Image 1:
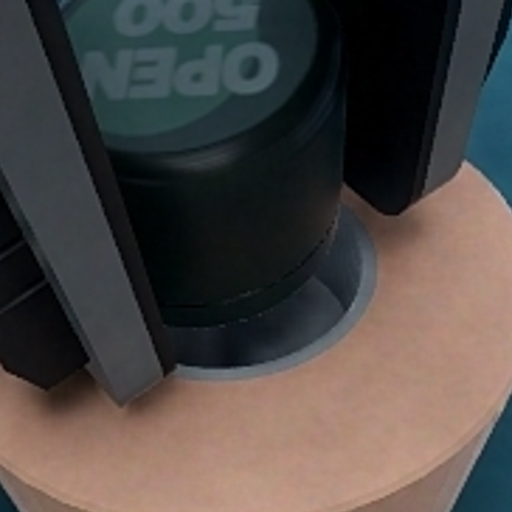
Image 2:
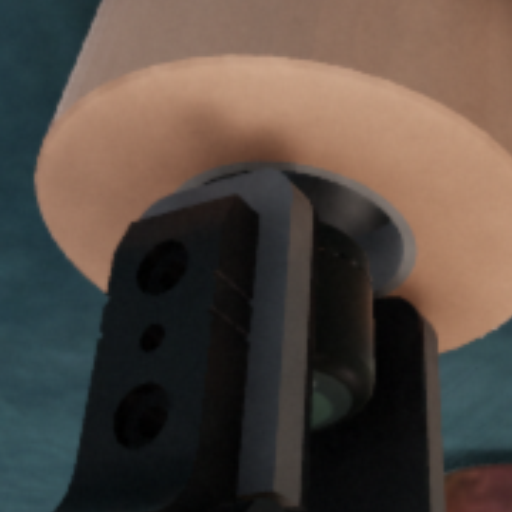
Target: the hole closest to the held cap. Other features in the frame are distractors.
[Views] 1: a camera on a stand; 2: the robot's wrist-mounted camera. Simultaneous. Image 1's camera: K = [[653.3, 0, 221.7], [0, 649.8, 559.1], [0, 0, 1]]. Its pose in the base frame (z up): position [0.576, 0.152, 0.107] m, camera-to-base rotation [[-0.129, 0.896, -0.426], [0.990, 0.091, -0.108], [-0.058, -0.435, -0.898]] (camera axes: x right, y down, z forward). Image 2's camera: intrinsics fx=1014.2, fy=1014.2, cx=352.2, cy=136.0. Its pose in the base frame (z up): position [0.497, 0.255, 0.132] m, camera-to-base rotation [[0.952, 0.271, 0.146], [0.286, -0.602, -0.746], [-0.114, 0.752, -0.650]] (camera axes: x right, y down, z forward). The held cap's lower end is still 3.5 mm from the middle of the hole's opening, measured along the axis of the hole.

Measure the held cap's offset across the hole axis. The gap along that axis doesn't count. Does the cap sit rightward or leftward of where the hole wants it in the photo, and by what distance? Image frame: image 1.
Leftward, 1.9 mm
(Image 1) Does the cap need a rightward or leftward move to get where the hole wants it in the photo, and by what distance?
Rightward, 1.9 mm
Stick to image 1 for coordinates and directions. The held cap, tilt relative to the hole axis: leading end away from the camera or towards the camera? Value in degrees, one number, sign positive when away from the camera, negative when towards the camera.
+8
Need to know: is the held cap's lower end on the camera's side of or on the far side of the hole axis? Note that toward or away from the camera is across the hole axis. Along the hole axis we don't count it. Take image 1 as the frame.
Far side
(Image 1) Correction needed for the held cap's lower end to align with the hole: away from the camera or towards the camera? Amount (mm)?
3.3 mm towards
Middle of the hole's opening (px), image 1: [225, 264]
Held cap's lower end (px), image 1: [205, 220]
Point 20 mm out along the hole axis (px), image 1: [213, 75]
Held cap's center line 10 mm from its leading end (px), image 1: [192, 140]
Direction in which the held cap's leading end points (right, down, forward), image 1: [0.11, 0.31, 0.95]
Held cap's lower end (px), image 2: [261, 267]
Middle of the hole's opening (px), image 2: [289, 242]
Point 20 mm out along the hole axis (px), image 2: [264, 375]
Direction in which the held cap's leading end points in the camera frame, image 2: [-0.01, -0.80, 0.60]
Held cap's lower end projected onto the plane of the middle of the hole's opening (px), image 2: [265, 246]
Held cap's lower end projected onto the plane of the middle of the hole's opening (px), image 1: [208, 247]
